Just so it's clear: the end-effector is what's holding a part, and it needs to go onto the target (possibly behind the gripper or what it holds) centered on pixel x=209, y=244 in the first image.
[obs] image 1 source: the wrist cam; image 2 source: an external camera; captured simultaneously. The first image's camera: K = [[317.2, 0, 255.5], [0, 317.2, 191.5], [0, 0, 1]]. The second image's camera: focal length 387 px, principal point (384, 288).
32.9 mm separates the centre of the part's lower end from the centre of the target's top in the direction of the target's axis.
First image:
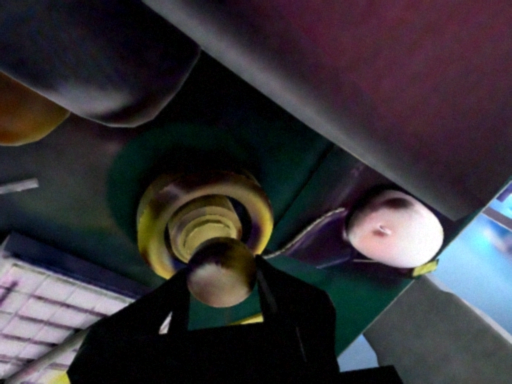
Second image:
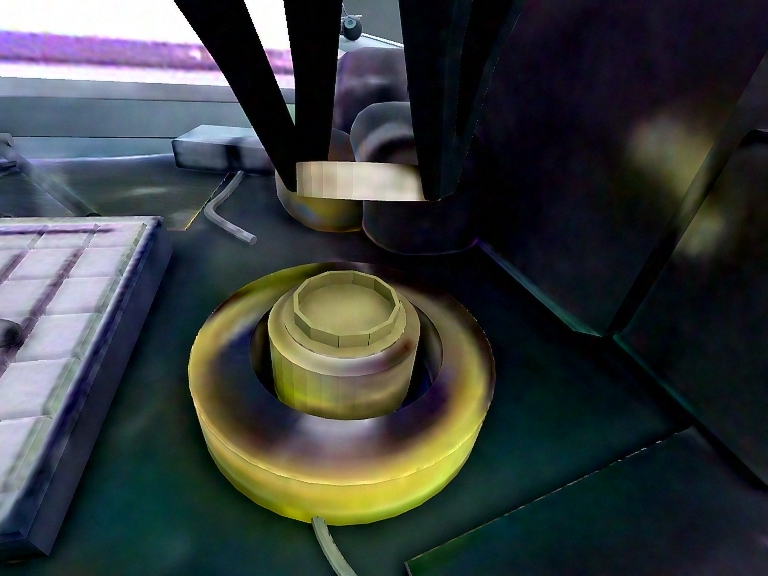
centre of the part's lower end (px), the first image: (222, 268)
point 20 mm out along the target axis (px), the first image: (216, 263)
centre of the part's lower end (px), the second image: (369, 197)
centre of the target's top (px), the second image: (346, 299)
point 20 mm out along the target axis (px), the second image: (349, 244)
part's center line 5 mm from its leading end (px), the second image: (369, 178)
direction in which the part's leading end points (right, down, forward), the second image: [-0.03, 0.97, 0.26]
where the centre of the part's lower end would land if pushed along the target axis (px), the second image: (362, 290)
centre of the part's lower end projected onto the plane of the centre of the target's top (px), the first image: (210, 235)
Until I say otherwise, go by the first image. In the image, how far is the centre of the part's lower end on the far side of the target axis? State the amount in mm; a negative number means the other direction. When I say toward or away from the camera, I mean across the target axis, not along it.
-7
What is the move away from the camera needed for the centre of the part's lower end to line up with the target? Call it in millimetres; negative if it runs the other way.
7
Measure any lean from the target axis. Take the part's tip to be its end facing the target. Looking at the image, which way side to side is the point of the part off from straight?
Right
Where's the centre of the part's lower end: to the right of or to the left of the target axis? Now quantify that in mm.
right, 2 mm
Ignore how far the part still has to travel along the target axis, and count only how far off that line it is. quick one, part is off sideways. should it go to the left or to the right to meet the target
to the left
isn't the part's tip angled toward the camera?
no
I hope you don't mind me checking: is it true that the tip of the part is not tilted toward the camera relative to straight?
Yes
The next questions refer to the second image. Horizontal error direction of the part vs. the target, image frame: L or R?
R
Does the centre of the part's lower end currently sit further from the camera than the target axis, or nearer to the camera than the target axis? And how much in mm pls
further, 5 mm
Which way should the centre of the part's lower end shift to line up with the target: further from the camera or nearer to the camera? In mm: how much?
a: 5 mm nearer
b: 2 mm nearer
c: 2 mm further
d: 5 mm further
a
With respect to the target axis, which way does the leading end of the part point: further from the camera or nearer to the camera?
nearer
